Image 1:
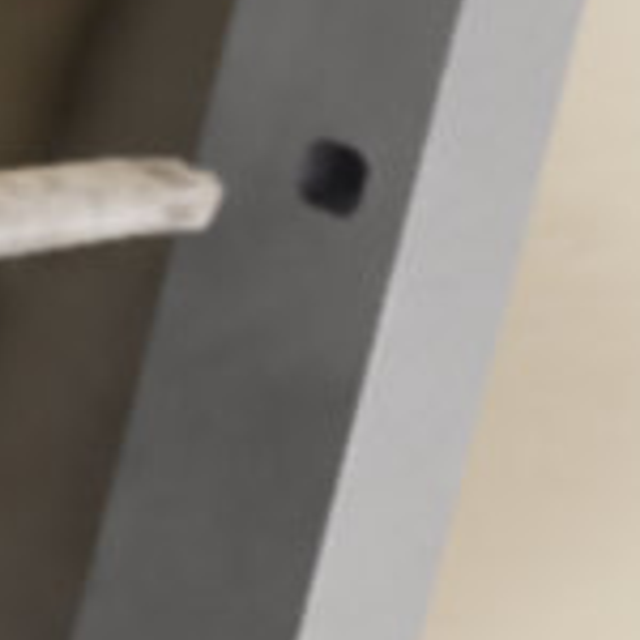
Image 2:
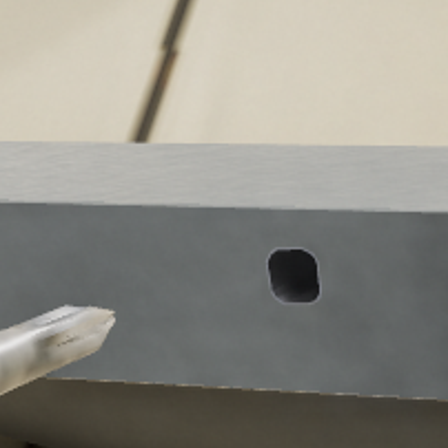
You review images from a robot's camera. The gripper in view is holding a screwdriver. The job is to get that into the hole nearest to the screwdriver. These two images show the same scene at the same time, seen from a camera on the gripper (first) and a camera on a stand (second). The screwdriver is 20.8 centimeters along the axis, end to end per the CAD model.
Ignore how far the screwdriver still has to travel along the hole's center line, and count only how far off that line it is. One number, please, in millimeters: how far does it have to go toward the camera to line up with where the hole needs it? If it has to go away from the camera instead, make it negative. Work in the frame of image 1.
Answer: -5 mm

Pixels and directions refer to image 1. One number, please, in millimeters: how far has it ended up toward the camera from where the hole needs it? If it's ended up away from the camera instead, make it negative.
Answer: +5 mm

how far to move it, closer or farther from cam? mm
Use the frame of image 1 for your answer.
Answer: farther, 5 mm
